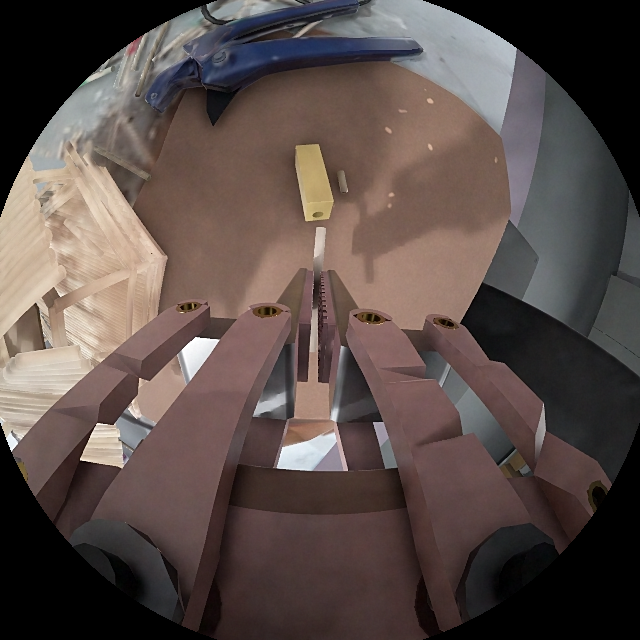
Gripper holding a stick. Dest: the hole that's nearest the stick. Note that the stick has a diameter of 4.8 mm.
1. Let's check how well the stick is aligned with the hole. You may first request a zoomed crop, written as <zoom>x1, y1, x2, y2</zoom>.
<zoom>280, 200, 380, 300</zoom>
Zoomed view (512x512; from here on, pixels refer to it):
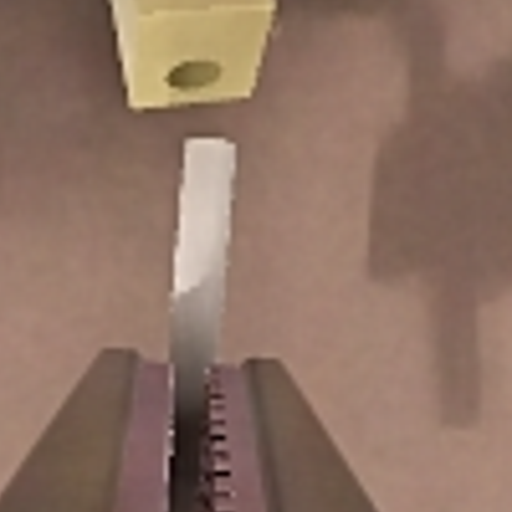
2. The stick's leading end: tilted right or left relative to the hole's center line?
Right
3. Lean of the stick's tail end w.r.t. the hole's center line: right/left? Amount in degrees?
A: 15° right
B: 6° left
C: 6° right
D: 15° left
D
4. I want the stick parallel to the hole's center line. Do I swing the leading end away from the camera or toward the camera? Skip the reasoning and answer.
Away
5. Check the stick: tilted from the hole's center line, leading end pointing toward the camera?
Yes
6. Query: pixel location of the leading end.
[210, 144]
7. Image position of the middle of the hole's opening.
[194, 75]
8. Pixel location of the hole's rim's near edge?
[191, 61]
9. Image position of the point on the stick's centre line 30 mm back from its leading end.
[186, 448]
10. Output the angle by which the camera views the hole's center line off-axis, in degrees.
60°
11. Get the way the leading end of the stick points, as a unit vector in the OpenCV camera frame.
[0.08, -0.99, -0.14]
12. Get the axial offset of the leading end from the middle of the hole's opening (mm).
8.1 mm
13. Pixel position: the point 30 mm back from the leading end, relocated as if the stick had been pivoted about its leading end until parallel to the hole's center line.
[268, 437]
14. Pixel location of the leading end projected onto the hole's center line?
[208, 144]
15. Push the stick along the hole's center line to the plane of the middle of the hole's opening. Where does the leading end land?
[196, 75]
